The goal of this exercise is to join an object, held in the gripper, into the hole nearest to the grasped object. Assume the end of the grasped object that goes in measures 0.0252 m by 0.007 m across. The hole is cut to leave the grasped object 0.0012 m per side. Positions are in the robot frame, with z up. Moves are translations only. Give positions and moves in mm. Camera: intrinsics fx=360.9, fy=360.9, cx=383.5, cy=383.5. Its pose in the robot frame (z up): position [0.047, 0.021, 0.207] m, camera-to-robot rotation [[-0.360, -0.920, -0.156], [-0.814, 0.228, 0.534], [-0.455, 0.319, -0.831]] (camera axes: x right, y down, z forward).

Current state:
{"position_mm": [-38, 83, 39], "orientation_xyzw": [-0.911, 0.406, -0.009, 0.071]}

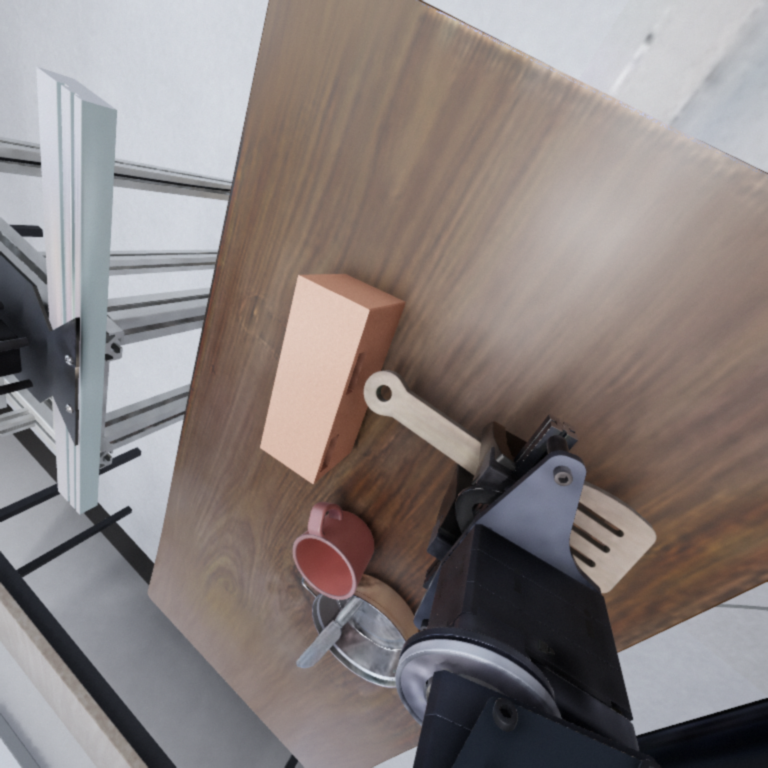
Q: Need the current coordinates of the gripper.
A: [-38, 83, 39]
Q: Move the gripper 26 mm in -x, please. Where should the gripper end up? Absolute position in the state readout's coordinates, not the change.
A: [-64, 83, 39]
